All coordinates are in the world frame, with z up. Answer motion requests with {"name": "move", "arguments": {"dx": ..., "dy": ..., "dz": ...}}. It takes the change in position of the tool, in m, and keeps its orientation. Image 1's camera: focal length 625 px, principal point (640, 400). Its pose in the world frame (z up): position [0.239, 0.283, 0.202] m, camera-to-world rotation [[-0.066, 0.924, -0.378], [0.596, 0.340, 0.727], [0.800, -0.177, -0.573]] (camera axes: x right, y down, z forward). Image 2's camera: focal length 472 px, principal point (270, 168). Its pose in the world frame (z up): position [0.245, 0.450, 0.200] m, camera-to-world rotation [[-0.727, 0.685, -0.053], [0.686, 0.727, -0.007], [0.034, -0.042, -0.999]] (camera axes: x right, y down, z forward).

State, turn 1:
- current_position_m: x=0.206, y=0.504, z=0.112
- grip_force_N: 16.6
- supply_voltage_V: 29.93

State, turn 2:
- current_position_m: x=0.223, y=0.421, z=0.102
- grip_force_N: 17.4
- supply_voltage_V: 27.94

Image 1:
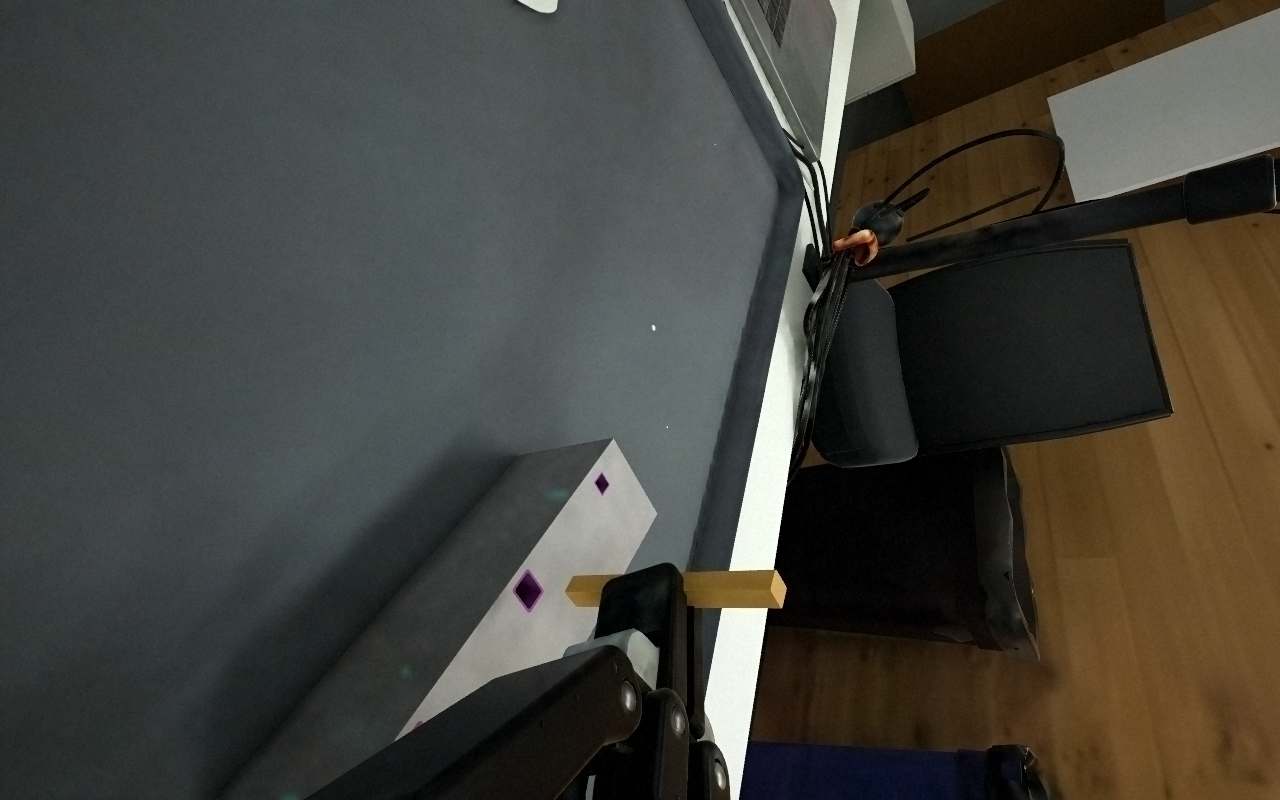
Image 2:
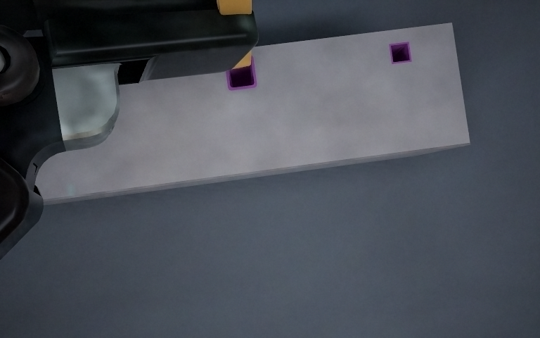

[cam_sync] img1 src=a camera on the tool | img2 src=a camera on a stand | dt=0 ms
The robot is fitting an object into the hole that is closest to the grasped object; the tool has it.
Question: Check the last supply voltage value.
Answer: 27.94 V

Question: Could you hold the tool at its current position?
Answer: {"name": "move", "arguments": {"dx": 0.000, "dy": 0.000, "dz": 0.000}}

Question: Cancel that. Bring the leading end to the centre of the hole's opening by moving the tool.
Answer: {"name": "move", "arguments": {"dx": 0.000, "dy": 0.000, "dz": -0.020}}
